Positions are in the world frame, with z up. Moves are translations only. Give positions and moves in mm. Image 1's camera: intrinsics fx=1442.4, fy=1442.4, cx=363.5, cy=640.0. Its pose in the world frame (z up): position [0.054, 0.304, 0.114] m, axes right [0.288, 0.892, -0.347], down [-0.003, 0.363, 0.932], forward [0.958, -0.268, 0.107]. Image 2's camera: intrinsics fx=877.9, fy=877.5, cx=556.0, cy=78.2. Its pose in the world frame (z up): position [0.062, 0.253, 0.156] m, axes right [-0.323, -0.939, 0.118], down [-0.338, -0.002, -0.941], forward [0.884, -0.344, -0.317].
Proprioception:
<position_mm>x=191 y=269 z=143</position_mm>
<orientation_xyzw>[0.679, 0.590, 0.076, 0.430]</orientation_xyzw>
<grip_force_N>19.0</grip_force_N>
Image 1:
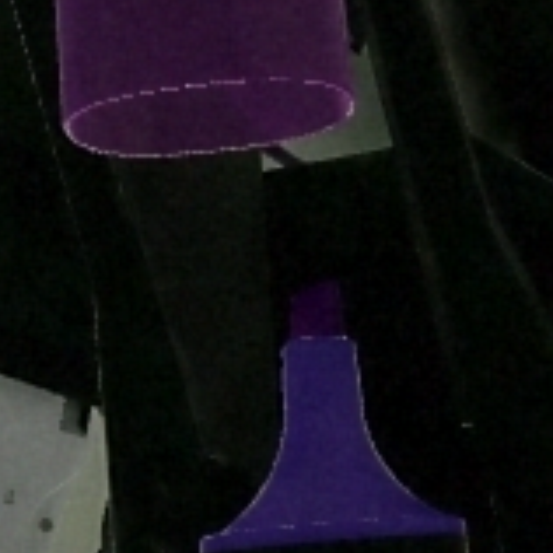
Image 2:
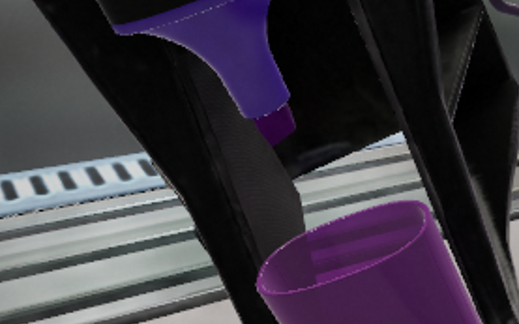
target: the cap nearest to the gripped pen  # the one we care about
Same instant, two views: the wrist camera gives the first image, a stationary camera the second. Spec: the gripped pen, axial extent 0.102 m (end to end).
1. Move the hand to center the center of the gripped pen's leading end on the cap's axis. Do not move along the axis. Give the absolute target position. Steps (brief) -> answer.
Now at x=191 y=269 z=143
Move by x=-19 y=-2 z=1
x: 191 - 19 = 172
y: 269 - 2 = 267
z: 143 + 1 = 144
Final answer: x=172 y=267 z=144
